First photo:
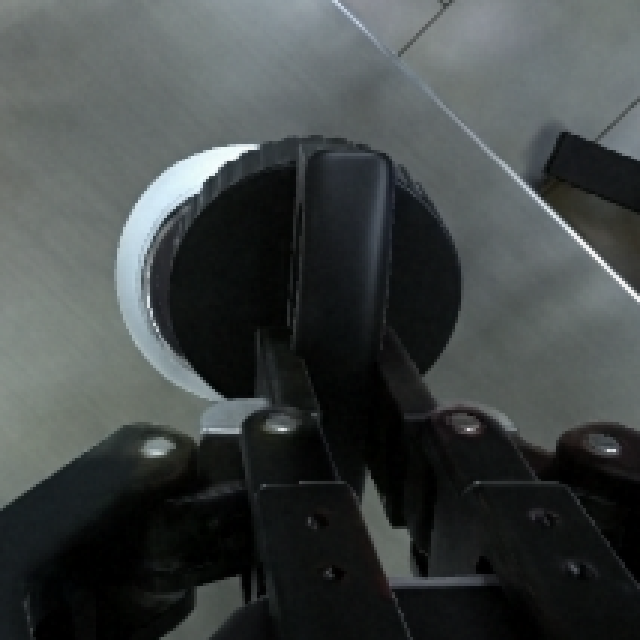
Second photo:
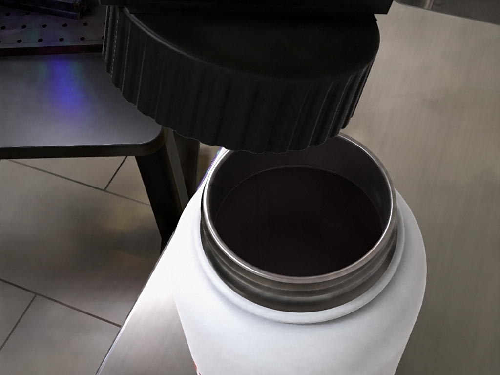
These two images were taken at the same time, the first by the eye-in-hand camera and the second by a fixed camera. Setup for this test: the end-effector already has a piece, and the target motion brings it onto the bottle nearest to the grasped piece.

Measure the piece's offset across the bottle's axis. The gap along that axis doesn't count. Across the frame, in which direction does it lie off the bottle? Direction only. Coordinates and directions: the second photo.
left
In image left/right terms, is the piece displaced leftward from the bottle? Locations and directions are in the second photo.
Yes
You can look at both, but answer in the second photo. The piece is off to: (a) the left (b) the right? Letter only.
a
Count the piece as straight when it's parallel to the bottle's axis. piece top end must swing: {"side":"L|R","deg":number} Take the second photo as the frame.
{"side":"L","deg":16}
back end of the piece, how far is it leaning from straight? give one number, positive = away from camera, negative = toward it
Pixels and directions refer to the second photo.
+10°
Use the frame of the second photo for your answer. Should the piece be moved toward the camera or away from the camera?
toward the camera
